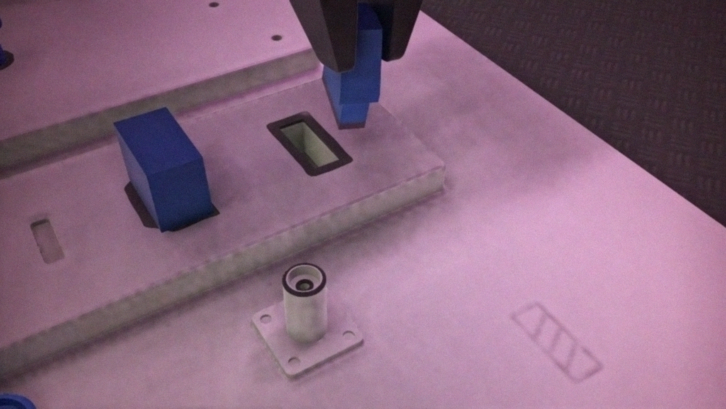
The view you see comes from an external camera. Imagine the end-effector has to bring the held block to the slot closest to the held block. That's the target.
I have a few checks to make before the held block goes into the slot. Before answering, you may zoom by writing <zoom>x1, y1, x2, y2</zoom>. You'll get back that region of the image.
<zoom>250, 0, 480, 230</zoom>
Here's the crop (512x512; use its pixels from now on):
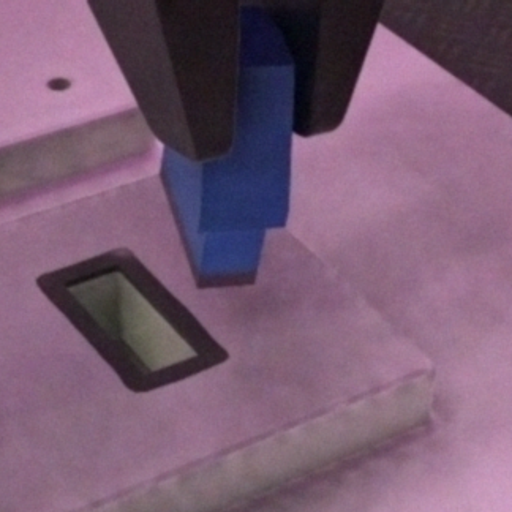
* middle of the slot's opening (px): (130, 317)
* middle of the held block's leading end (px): (205, 228)
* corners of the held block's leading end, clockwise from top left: (159, 175), (214, 171), (255, 284), (197, 289)
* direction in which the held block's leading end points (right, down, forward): [-0.15, 0.63, 0.76]
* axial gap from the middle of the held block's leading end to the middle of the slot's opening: 8.2 mm
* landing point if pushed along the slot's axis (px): (205, 287)
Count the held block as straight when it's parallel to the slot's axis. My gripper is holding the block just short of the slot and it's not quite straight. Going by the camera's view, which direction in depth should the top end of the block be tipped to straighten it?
Away from the camera
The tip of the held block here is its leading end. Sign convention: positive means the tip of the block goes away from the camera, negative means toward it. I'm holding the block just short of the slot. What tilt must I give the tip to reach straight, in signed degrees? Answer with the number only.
-8
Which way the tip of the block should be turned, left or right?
It should be turned to the right.
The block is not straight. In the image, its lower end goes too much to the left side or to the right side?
left
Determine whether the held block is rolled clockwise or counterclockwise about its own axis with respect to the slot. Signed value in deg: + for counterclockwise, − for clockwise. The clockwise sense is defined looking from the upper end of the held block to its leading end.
-16
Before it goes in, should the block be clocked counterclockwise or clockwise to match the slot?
counterclockwise
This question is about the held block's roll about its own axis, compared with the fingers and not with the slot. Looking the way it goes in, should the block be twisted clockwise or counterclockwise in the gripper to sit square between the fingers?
It should be twisted counterclockwise in the gripper.
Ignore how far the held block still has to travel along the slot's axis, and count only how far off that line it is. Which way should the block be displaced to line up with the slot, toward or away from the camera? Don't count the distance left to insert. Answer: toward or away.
toward
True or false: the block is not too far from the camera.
False
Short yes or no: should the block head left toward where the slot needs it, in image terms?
Yes
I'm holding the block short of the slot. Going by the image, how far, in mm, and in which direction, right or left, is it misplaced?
8.6 mm, right
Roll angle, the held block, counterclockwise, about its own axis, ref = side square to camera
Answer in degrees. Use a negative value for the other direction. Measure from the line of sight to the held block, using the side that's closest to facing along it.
21
